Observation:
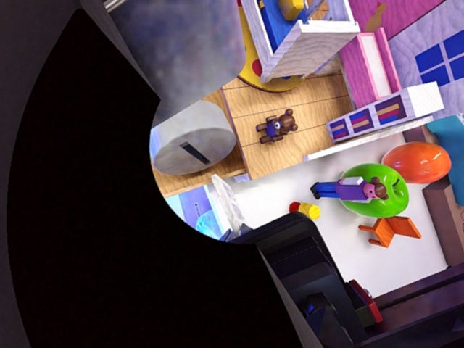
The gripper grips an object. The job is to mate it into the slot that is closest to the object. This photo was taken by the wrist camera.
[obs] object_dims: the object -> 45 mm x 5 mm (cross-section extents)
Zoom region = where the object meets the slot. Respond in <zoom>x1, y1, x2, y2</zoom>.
<zoom>150, 130, 270, 250</zoom>
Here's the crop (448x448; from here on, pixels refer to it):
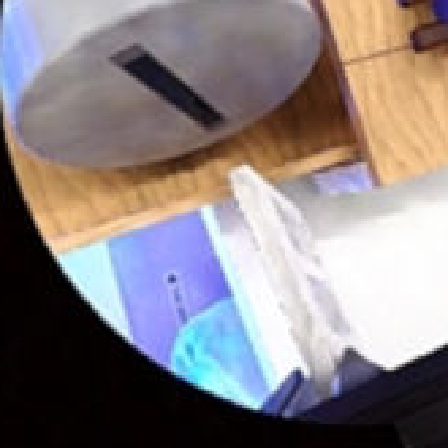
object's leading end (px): (267, 193)
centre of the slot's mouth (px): (180, 96)
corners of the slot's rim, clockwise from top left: (121, 65), (145, 53), (224, 118), (205, 127)
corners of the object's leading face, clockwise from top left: (225, 173), (244, 162), (299, 209), (284, 217)
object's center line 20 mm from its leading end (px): (298, 264)
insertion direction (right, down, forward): [-0.39, -0.88, 0.28]
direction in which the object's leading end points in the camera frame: [-0.40, -0.83, 0.38]
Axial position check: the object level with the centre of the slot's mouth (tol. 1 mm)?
no
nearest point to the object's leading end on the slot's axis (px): (218, 191)
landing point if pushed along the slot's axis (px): (231, 108)
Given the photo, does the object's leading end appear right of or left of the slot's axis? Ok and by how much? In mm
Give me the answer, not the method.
10.5 mm right
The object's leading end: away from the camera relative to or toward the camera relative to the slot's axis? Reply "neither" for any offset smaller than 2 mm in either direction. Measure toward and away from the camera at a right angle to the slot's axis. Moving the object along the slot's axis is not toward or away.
away
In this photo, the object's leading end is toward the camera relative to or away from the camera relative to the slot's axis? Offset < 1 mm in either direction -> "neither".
away
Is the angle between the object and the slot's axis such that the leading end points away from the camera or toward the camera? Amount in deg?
6° away
